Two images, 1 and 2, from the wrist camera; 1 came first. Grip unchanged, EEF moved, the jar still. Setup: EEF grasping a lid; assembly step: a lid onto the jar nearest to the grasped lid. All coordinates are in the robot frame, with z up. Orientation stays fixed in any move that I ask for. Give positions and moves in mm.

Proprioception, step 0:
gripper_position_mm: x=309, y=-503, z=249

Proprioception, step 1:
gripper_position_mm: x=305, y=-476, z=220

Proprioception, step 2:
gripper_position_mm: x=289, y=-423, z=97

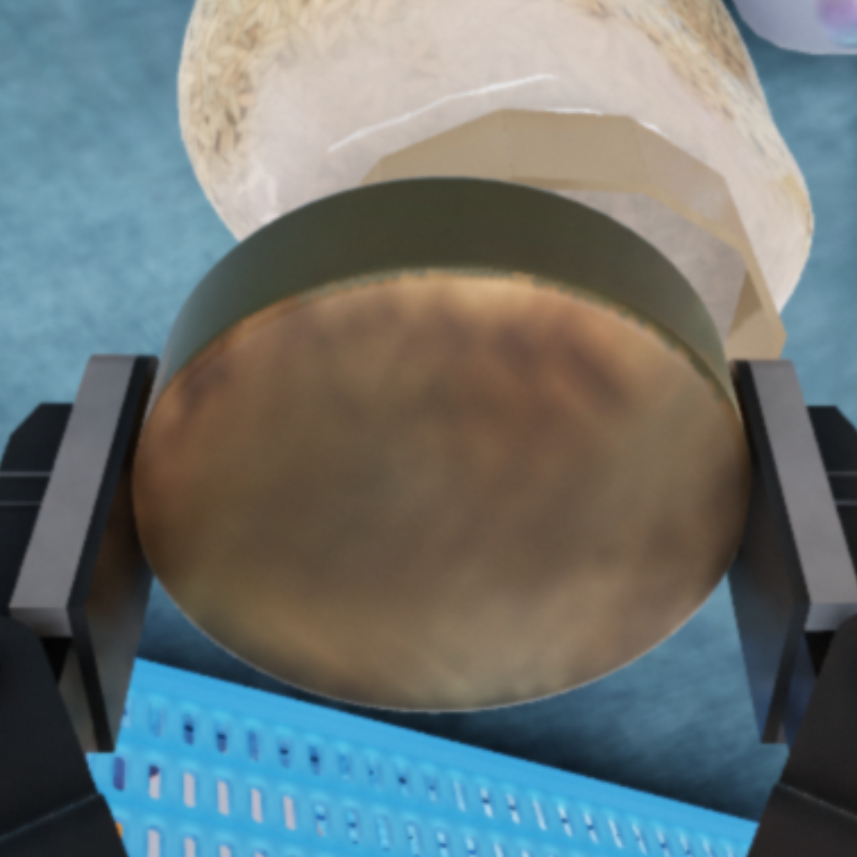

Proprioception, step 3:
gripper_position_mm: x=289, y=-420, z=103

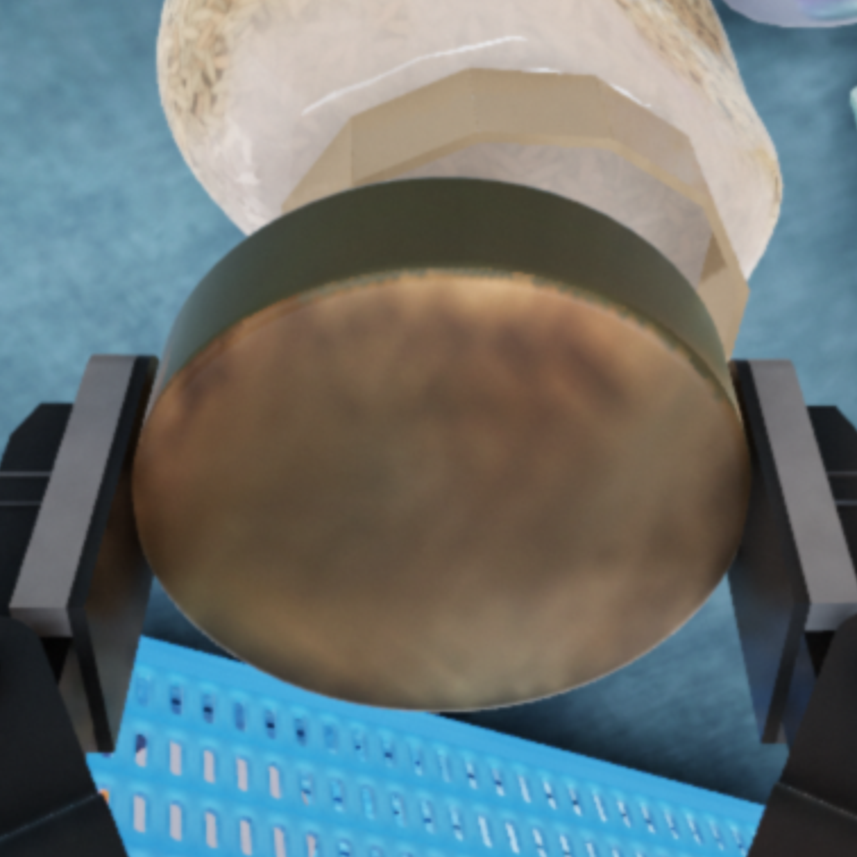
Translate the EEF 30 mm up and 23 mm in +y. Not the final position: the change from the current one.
x=0, y=23, z=30
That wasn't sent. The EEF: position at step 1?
x=305, y=-476, z=220
